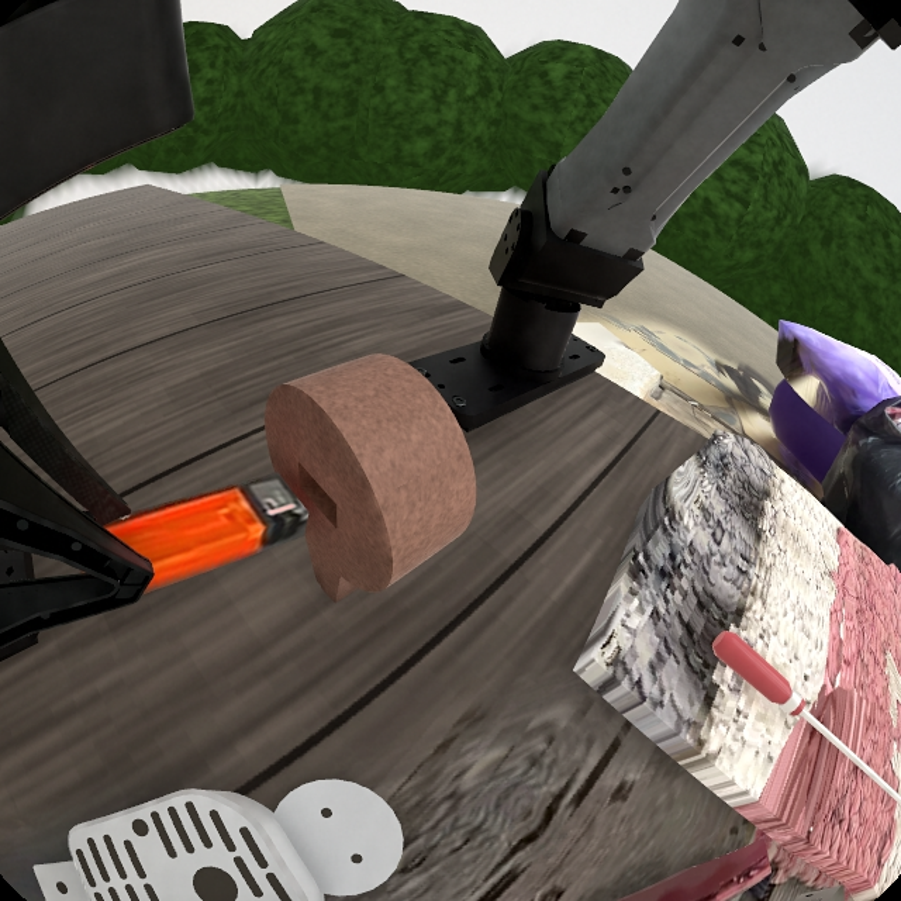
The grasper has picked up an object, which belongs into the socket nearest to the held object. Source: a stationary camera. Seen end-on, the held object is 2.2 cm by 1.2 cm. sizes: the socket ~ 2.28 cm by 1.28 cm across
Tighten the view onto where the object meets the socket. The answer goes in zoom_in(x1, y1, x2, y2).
zoom_in(120, 400, 390, 670)
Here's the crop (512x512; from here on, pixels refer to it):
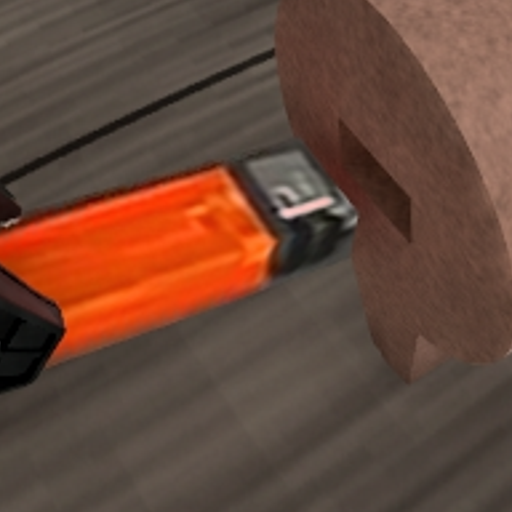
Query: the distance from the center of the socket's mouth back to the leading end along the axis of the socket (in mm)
5.0 mm
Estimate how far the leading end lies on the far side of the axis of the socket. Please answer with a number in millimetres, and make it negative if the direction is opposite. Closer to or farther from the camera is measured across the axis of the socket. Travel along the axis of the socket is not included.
15.9
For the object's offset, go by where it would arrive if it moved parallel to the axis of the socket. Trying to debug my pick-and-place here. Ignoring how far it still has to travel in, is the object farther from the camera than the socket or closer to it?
Farther
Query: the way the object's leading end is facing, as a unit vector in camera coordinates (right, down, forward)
[0.63, -0.20, 0.75]
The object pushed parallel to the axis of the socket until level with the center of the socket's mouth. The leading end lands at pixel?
[345, 185]
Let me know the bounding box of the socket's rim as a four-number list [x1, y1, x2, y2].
[338, 115, 411, 245]
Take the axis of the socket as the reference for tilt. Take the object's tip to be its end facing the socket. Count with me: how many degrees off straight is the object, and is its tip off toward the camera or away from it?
10 degrees, away from the camera.
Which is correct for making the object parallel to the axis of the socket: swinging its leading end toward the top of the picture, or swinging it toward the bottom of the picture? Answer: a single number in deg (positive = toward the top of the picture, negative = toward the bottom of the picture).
9
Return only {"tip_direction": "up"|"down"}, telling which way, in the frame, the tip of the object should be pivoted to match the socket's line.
{"tip_direction": "up"}
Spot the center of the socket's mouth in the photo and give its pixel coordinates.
[374, 180]
